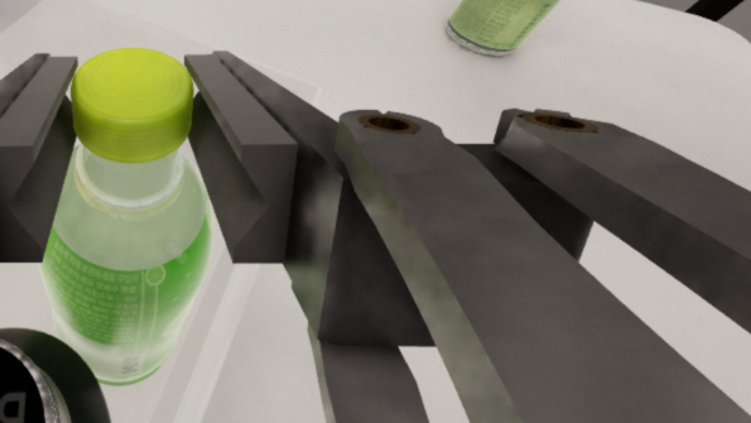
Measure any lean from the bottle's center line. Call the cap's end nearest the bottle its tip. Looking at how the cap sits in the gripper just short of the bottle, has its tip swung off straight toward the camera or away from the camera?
Its tip has swung 5.6° toward the camera.
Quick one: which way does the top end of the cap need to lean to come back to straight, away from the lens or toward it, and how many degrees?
Toward the lens, 5.6°
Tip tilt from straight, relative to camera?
5.6° toward the camera.
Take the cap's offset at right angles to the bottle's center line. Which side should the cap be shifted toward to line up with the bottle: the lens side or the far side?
the lens side
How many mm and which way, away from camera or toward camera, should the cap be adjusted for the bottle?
3 mm toward the camera.
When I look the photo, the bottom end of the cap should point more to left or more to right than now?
left
